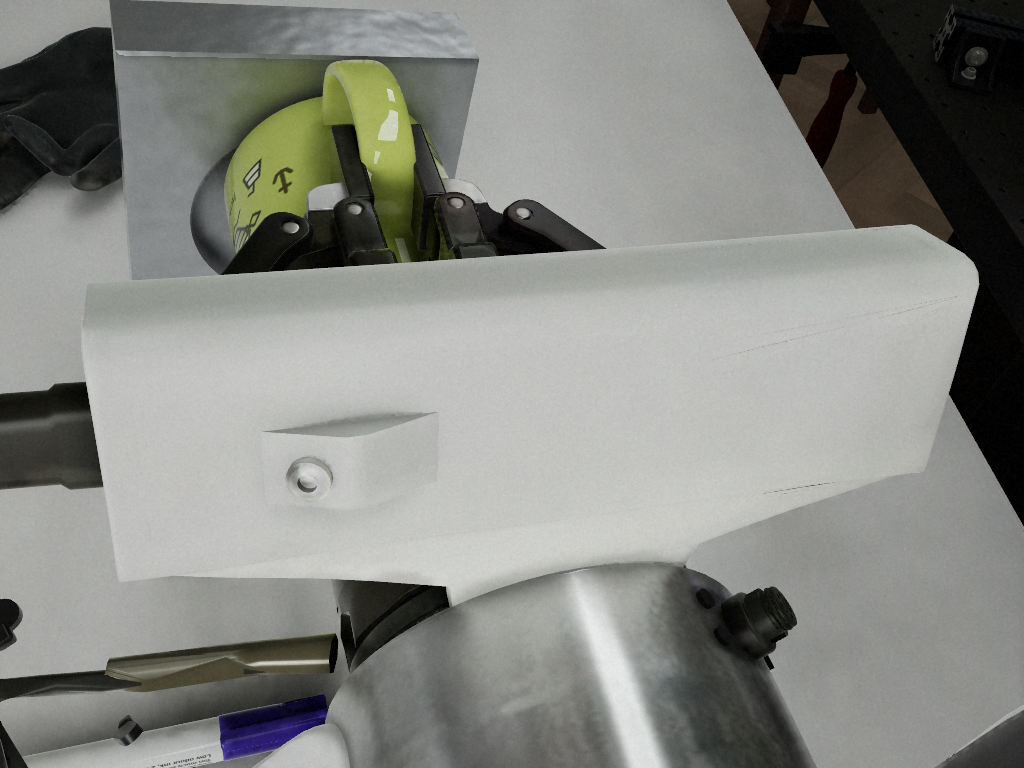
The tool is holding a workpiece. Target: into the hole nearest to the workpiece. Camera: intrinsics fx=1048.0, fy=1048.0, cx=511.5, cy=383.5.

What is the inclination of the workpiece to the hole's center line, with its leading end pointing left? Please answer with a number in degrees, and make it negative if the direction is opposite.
0
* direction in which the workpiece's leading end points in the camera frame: [-0.29, -0.74, 0.61]
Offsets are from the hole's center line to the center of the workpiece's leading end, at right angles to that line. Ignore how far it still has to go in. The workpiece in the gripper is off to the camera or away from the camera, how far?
To the camera, 12.5 mm.
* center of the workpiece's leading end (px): x=334, y=187
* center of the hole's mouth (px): x=301, y=217
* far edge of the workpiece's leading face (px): x=355, y=264
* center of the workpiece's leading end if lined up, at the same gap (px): x=302, y=221
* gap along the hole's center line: 2.7 mm
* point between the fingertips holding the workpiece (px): x=375, y=150
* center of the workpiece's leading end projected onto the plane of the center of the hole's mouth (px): x=333, y=183
